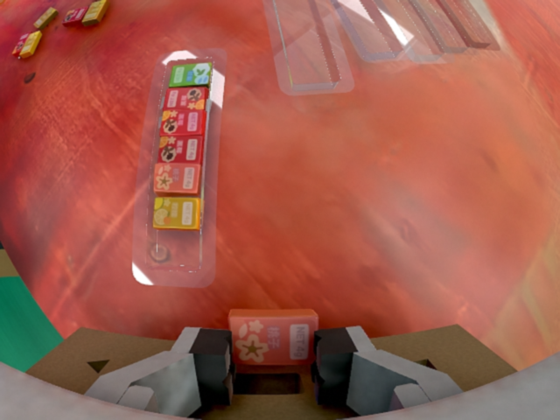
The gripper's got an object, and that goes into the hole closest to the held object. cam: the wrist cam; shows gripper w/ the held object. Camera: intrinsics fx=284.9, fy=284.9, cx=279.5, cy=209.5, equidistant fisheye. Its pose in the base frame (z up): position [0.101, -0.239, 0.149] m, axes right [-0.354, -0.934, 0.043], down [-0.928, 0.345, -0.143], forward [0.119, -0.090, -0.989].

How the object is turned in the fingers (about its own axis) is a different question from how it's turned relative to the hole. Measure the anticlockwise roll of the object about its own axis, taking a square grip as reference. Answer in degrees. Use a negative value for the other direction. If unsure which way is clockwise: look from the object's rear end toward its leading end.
0
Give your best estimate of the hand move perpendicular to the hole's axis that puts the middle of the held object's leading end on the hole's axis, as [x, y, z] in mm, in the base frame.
[2.2, 5.2, -1.1]
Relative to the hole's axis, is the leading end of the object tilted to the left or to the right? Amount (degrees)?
0°
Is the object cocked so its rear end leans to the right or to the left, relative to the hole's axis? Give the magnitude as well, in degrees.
0°
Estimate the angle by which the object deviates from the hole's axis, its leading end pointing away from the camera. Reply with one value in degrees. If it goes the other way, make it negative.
-5
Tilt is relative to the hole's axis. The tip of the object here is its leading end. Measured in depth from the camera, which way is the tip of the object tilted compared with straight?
Toward the camera
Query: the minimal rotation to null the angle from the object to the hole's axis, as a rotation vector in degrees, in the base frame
[-2, -5, 0]
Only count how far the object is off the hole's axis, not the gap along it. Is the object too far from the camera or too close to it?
Too close to the camera, by 1 mm.
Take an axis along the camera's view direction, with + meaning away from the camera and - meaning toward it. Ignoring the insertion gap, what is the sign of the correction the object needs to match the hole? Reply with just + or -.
+
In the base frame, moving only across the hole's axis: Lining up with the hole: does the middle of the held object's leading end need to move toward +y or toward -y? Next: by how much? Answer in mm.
+y, 5 mm
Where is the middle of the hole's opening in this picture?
(256, 383)
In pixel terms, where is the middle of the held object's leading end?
(273, 363)
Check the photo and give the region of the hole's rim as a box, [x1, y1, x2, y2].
[206, 371, 305, 393]
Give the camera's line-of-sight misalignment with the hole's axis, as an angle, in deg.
50°
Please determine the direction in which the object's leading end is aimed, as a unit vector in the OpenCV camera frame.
[0.00, 1.00, 0.00]
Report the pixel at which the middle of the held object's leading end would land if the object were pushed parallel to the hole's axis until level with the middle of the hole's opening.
(273, 385)
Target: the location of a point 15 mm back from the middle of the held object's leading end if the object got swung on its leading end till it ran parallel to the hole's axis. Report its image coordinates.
(272, 322)
